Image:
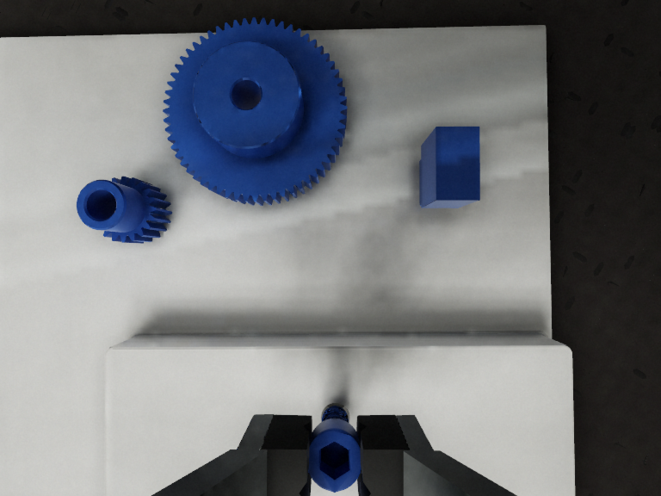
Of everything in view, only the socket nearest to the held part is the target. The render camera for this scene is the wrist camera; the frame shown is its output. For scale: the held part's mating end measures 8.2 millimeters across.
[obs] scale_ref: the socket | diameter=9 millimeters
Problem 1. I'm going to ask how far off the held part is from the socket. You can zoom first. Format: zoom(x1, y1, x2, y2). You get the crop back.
zoom(270, 366, 400, 496)
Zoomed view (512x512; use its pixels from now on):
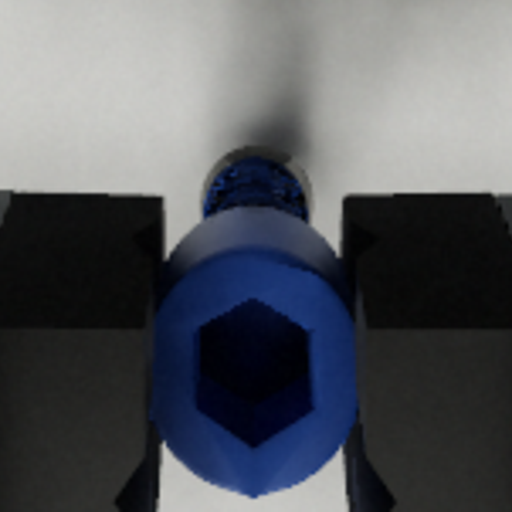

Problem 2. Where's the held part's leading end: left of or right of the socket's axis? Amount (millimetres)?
Left, 0.1 mm

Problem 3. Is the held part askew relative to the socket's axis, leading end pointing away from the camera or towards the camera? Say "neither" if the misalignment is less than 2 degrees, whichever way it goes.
Away

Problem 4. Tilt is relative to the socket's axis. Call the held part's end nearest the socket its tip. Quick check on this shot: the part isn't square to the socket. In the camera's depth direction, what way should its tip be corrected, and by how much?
Toward the camera, 11.3°

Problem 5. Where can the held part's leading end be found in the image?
(255, 211)

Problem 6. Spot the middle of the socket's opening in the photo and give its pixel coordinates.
(257, 202)

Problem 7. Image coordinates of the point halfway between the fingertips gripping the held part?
(252, 289)

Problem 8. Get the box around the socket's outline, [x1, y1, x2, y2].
[202, 147, 312, 259]

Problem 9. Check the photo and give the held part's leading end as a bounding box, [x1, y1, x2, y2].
[202, 154, 308, 268]

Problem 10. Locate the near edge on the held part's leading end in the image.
(256, 154)

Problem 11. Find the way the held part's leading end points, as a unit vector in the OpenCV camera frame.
[0.02, 0.21, 0.98]

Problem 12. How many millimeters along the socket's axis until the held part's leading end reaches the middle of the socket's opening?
2.1 mm

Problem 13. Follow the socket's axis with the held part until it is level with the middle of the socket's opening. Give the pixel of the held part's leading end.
(255, 197)

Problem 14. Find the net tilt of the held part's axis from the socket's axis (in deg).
11.3 degrees
